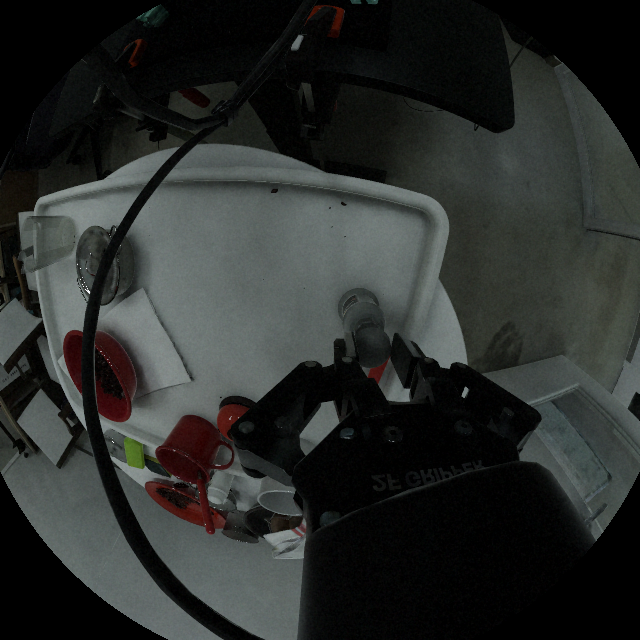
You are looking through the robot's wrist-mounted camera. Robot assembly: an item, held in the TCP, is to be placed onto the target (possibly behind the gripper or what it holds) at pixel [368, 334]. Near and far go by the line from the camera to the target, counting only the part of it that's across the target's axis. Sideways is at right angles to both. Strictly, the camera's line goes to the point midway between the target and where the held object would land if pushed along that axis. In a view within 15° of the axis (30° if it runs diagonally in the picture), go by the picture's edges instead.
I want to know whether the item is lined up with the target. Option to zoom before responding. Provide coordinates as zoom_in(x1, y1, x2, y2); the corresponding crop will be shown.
zoom_in(330, 300, 430, 400)
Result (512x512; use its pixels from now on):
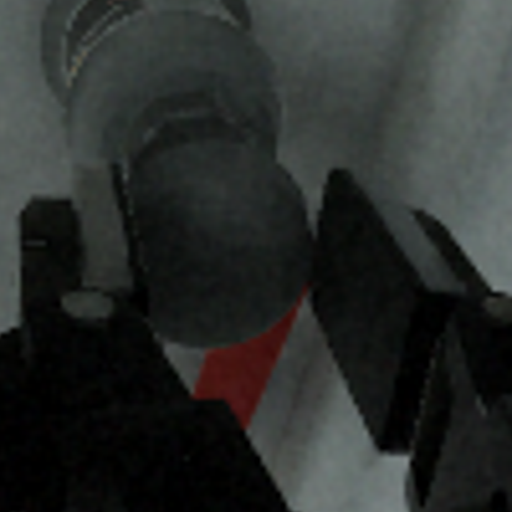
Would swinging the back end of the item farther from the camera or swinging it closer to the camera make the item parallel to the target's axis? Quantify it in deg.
1° closer
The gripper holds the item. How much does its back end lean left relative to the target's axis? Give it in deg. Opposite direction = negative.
0
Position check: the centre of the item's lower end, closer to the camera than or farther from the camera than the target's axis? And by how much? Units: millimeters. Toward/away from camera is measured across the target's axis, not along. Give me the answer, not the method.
1.6 mm closer
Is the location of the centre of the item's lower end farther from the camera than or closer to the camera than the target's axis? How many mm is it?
1.6 mm closer
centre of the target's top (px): (196, 174)
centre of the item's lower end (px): (206, 237)
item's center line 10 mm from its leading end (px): (218, 271)
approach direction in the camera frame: [0.03, -0.36, 0.93]
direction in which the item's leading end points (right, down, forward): [0.02, -0.37, 0.93]
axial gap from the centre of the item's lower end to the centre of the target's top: 23.5 mm
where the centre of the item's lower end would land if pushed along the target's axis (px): (182, 169)
